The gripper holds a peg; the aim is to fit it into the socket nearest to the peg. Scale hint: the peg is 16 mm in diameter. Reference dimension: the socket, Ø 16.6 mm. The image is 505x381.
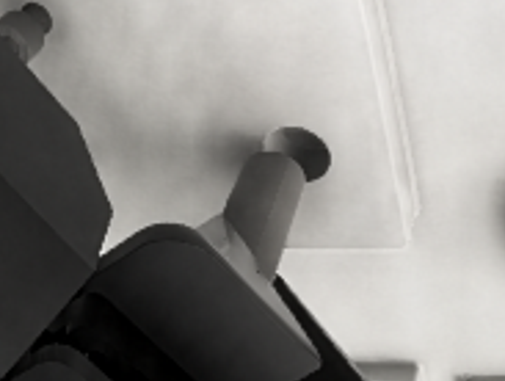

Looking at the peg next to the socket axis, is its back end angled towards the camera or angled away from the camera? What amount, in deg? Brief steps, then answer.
Leading end at [273, 175]
20 mm back along its center line: [252, 230]
If it were straight, that would be at [250, 230]
The difference has a component of 0.5 px towards the camera
At about 3.03 px/mm, that's 0.5 / 3.03 = 0.2 mm
Its back end leans asin(0.2 / 20) = 1° that way, so its leading end points away from the camera
Answer: towards, 1°
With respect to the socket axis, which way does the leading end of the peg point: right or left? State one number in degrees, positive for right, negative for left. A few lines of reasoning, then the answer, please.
Leading end at [273, 175]
20 mm back along its center line: [252, 230]
If it were straight, that would be at [250, 230]
The difference has a component of 2.3 px right
At about 4.43 px/mm, that's 2.3 / 4.43 = 0.5 mm
Its back end leans asin(0.5 / 20) = 1° that way, so its leading end points left
Answer: -1
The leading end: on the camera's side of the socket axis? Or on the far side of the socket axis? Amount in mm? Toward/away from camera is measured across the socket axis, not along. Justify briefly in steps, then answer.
Leading end at [273, 175], socket at [296, 155]
Gap along the axis ≈ 4.3 mm
Pushed straight in, it lands at [278, 164]
Its miss has a component of 15.6 px away from the camera
Scale that way ≈ 3.06 px/mm
Offset = 15.6 / 3.06 = 5.1 mm
Answer: far side, 5.1 mm
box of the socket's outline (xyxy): [263, 127, 329, 182]
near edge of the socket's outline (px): [307, 130]
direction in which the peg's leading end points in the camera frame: [0.24, -0.48, 0.85]
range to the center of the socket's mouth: 20.3 cm
